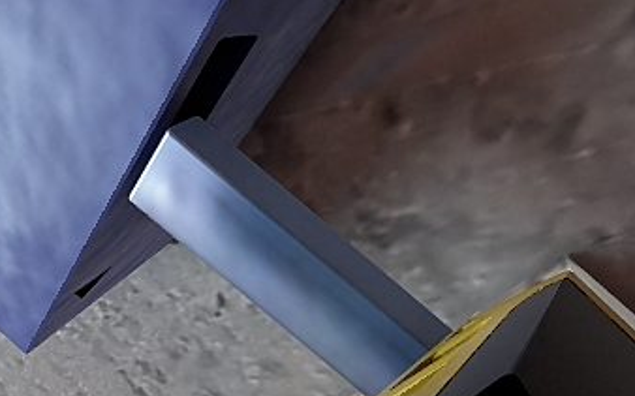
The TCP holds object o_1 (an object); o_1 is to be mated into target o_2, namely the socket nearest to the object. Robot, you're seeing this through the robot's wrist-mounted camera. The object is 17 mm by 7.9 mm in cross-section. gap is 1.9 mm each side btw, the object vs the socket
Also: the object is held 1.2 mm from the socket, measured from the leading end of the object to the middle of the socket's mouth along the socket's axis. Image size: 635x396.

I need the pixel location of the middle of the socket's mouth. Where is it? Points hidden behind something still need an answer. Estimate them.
(210, 87)
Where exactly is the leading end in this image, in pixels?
(161, 156)
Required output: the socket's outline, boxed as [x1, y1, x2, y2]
[159, 34, 260, 142]
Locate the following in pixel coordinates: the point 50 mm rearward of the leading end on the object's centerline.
(393, 350)
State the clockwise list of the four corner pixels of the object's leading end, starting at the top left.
(166, 126), (198, 112), (157, 179), (124, 199)
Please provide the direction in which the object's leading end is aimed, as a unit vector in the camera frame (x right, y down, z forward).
[-0.76, -0.65, -0.02]
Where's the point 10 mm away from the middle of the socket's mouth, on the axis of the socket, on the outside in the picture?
(256, 128)
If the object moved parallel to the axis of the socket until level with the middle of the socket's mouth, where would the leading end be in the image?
(155, 151)
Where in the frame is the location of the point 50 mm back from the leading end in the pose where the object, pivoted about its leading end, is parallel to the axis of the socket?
(392, 360)
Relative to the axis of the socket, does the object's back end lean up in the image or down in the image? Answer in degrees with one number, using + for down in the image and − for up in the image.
-1
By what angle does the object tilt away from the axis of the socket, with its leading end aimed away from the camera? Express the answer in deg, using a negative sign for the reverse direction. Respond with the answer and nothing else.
-2
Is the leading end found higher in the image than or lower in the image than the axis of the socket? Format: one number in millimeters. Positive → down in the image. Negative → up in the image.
13.3
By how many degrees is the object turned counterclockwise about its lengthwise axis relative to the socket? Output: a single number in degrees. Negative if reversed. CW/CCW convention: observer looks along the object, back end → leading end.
1
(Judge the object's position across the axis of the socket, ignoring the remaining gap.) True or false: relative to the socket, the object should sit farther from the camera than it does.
False
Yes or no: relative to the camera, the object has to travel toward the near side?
Yes
